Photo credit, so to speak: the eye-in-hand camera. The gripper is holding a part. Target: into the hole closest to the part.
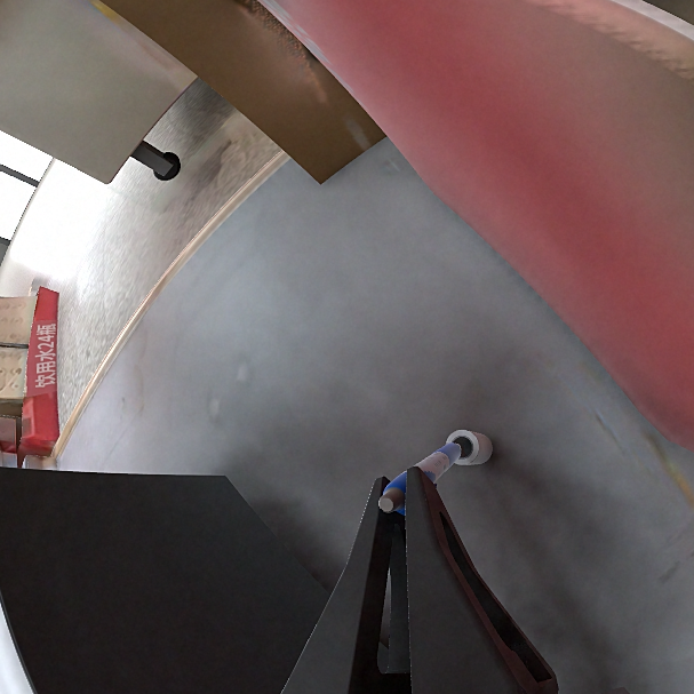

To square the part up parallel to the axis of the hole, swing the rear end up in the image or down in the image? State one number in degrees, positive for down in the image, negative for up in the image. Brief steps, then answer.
Leading end at (457, 447)
50 mm back along its center line: (443, 459)
If it were straight, that would be at (427, 444)
The difference has a component of 13.3 px down in the image
At about 2.07 px/mm, that's 13.3 / 2.07 = 6.4 mm
Its rear end leans asin(6.4 / 50) = 7° that way, so its leading end points up in the image
Final answer: -7
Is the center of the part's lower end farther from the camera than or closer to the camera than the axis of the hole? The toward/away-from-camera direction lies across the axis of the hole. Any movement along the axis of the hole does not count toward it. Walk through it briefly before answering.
Leading end at (457, 447), hole at (461, 447)
Gap along the axis ≈ 3.3 mm
Pushed straight in, it lands at (458, 447)
Its miss has a component of 3.1 px farther from the camera
Scale that way ≈ 1.58 px/mm
Offset = 3.1 / 1.58 = 2.0 mm
Final answer: farther
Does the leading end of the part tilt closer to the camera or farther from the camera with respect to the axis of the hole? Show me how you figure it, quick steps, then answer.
Leading end at (457, 447)
50 mm back along its center line: (443, 459)
If it were straight, that would be at (427, 444)
The difference has a component of 16.3 px closer to the camera
At about 1.95 px/mm, that's 16.3 / 1.95 = 8.4 mm
Its rear end leans asin(8.4 / 50) = 10° that way, so its leading end points farther from the camera
Final answer: farther
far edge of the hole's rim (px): (451, 446)
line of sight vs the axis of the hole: 16°
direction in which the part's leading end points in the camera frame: [0.23, -0.01, 0.97]
